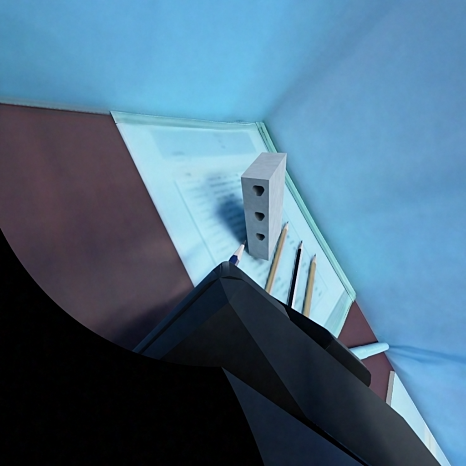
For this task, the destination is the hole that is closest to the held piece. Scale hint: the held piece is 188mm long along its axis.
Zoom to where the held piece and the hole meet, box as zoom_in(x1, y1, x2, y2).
zoom_in(200, 200, 300, 300)
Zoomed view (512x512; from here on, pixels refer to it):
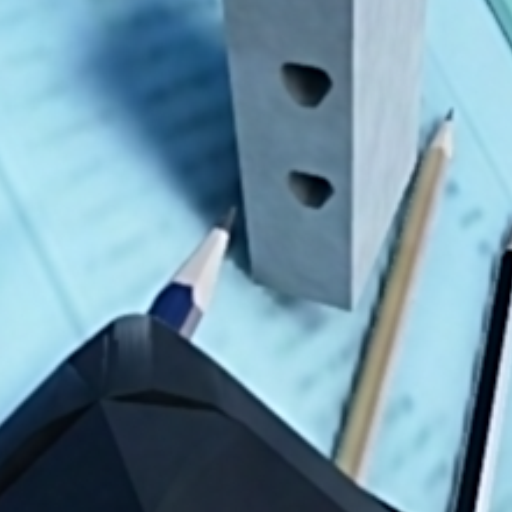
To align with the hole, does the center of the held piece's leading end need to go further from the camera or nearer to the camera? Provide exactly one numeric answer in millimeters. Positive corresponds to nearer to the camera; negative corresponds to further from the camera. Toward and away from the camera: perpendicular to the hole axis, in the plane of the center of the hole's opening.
1.6
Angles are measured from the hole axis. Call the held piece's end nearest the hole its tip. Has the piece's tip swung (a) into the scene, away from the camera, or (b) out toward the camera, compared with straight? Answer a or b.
a
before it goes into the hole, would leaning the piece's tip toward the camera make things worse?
no
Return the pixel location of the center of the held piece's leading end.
[234, 207]
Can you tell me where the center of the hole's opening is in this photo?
[305, 83]
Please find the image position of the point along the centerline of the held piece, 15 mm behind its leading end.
[195, 279]
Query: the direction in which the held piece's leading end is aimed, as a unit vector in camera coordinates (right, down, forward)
[0.40, -0.64, 0.66]
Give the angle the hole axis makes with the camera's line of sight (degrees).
43
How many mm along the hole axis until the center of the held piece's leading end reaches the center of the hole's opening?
28.7 mm
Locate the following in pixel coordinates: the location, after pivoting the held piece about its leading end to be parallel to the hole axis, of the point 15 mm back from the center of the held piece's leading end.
[191, 281]
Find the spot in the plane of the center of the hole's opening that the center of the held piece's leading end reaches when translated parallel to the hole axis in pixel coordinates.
[301, 90]
